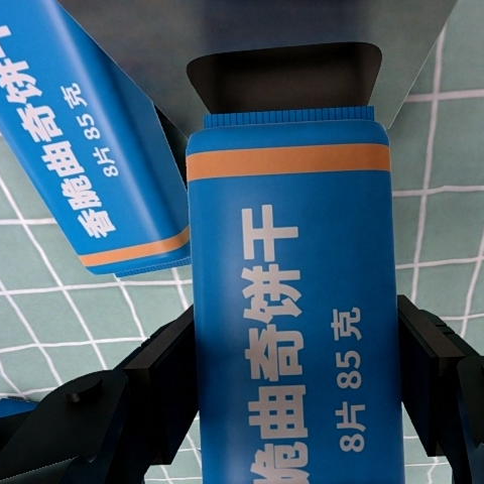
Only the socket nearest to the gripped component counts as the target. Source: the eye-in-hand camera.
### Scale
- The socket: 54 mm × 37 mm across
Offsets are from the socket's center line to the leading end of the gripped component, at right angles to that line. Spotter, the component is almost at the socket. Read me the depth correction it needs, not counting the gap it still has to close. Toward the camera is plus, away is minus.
-4 mm
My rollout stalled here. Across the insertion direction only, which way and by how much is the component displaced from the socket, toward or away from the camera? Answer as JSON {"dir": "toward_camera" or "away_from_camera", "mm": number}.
{"dir": "toward_camera", "mm": 4}
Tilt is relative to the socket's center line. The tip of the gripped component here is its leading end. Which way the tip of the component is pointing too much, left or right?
It points too much to the right.
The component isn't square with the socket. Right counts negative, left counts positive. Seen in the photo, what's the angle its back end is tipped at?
2°
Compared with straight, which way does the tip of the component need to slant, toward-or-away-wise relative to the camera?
Away from the camera
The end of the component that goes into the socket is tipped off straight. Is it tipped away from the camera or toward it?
toward
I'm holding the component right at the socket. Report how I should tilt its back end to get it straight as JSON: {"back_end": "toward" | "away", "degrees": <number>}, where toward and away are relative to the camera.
{"back_end": "toward", "degrees": 6}
